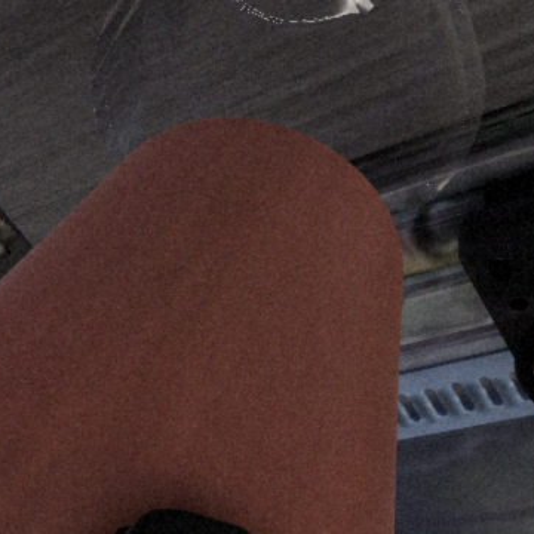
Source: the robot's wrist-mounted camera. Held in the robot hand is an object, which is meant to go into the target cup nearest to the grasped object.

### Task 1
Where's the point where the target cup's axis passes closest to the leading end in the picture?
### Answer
[261, 208]
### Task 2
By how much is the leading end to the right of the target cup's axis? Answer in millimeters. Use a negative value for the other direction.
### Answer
-1.6
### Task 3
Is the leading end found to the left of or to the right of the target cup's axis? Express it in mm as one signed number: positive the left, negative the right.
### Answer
1.6
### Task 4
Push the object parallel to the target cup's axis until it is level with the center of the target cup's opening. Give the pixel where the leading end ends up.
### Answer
[263, 145]
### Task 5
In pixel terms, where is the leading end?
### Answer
[247, 247]
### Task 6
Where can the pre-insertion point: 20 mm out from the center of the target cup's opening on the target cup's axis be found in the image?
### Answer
[268, 163]
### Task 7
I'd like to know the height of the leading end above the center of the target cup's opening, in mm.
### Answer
34.1
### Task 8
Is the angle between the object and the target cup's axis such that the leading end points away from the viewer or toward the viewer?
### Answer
Away
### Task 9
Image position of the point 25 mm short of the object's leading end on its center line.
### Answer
[212, 324]
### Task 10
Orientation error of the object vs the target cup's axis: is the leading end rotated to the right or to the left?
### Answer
Right
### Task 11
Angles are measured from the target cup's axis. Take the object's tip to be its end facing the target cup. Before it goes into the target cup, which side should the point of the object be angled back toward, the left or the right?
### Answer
It should be angled back toward the left.
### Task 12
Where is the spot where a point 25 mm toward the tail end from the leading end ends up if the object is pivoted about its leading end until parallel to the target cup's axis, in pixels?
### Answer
[231, 339]
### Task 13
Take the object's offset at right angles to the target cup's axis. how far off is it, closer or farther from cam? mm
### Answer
farther, 10.7 mm
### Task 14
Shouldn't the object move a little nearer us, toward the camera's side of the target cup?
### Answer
Yes
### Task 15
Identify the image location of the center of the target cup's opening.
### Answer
[277, 107]
